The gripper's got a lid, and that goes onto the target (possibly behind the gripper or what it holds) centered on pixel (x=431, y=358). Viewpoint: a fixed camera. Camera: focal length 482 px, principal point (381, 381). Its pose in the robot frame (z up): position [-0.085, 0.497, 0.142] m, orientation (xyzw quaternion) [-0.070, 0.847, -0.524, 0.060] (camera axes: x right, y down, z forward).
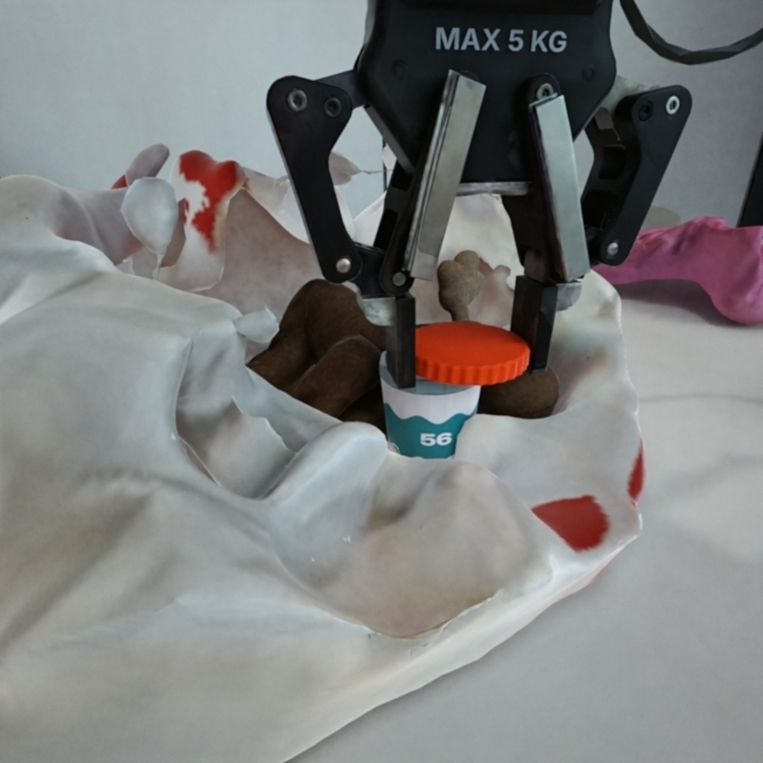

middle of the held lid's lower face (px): (462, 359)
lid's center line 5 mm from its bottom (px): (463, 348)
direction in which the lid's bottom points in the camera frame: [0.02, 0.90, 0.43]
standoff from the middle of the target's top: 4.2 mm
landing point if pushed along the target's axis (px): (462, 368)

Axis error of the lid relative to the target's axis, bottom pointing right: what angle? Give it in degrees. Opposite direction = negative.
0

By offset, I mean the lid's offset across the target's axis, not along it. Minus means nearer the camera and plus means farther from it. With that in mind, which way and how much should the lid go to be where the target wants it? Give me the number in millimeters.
+9.4 mm

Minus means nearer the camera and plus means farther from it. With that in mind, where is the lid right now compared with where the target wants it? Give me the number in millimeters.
-9.4 mm

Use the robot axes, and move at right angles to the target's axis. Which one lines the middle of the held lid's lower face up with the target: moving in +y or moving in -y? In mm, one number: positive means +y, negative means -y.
-8.7

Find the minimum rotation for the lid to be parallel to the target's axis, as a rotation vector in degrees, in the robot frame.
[-1, 0, 0]

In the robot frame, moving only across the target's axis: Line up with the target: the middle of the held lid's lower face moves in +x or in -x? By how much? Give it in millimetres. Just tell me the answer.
+x, 14.0 mm

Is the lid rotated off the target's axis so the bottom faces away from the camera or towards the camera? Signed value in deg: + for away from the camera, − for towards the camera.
-1
